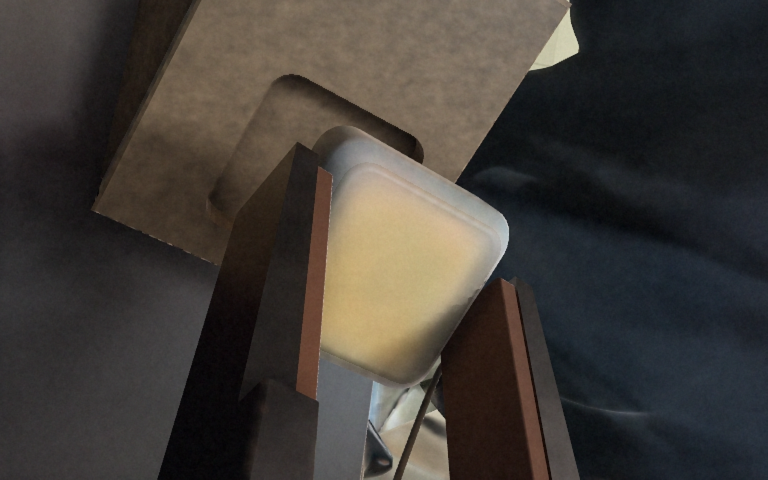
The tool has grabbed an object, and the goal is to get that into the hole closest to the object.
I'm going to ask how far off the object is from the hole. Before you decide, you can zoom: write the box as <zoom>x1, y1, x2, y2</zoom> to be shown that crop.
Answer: <zoom>160, 0, 610, 450</zoom>
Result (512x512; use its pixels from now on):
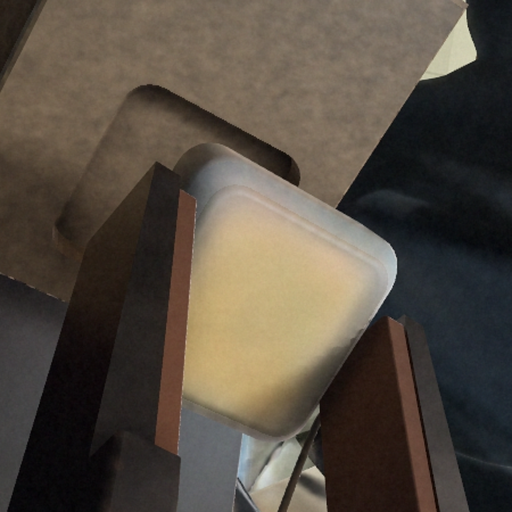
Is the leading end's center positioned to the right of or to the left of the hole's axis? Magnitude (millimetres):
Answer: right, 5.3 mm
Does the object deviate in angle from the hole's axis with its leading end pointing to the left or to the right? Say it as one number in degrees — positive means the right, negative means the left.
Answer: -8
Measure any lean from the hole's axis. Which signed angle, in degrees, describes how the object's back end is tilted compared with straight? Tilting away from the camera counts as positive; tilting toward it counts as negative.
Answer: -5°
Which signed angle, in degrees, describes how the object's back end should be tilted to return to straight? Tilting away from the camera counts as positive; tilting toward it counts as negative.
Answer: +5°
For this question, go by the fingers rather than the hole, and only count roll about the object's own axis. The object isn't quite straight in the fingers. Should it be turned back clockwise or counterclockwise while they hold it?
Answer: It should be turned back clockwise, 3 degrees.
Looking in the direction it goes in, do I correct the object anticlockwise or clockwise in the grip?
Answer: clockwise
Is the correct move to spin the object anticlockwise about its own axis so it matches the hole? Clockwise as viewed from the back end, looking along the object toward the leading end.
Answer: yes
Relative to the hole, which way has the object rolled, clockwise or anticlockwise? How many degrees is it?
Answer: clockwise, 2 deg
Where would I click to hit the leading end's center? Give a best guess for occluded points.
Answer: [233, 285]
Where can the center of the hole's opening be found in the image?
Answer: [177, 206]
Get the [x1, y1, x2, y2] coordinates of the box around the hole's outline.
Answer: [41, 72, 311, 323]
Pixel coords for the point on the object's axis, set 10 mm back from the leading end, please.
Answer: [252, 309]
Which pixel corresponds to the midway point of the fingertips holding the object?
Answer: [261, 290]
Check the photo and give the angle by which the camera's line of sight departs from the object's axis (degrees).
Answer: 24 deg
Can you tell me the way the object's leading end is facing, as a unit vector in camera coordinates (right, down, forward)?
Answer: [-0.27, -0.31, 0.91]
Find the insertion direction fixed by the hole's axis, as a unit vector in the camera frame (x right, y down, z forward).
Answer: [-0.16, -0.43, 0.89]
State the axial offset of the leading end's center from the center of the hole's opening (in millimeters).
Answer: 35.9 mm
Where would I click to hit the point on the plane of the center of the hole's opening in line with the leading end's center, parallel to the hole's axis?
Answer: [205, 197]
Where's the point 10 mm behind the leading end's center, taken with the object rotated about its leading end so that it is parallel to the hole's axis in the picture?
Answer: [244, 317]
